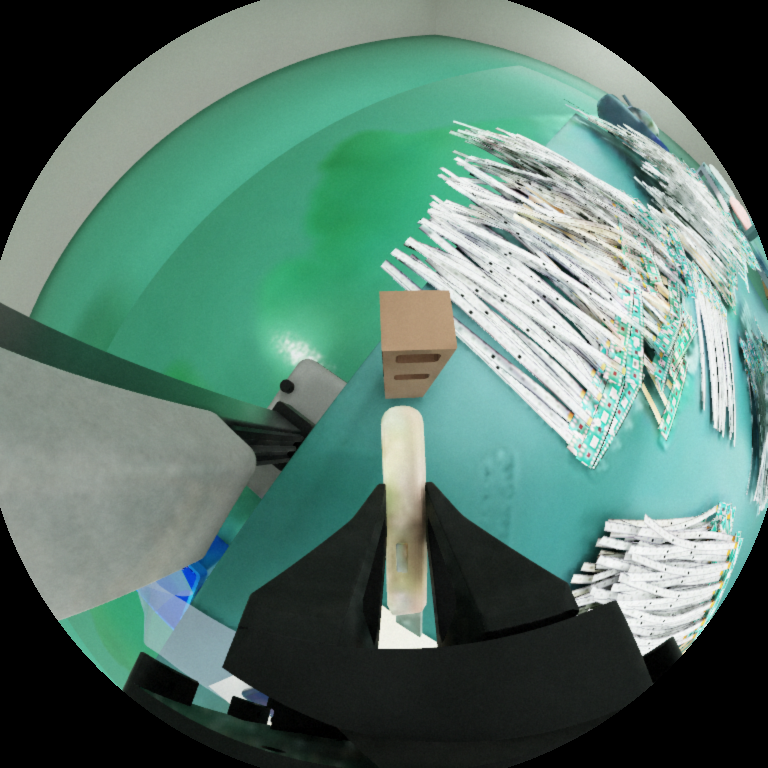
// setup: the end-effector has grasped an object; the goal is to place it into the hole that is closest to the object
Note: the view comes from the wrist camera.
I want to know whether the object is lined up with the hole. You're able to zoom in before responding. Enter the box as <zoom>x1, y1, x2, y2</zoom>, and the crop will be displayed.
<zoom>240, 300, 520, 580</zoom>
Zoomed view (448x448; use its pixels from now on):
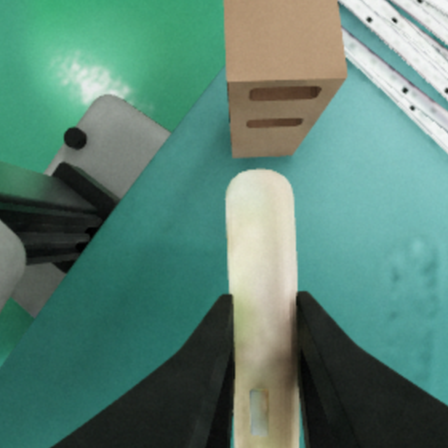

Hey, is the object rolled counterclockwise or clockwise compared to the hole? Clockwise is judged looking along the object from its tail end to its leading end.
counterclockwise

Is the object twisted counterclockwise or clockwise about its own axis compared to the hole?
counterclockwise

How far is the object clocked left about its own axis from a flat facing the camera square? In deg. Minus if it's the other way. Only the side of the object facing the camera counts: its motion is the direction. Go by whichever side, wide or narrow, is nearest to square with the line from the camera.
+20

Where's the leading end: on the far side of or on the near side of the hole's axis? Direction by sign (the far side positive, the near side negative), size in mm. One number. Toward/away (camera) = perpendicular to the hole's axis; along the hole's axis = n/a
+3.4

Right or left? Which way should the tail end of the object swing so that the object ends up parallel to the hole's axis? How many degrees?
0°

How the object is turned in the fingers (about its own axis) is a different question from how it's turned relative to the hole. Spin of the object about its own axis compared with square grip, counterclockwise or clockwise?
counterclockwise

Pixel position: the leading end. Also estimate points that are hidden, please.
(258,170)

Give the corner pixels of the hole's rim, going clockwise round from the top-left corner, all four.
(249,88), (323,85), (315,99), (248,101)

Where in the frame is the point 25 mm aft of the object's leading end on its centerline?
(262,265)

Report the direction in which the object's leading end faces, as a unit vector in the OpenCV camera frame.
[-0.03, -0.98, 0.21]

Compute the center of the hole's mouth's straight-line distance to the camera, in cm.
11.8 cm

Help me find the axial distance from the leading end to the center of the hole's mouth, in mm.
19.4

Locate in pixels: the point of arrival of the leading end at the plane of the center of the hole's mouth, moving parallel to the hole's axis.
(255,99)
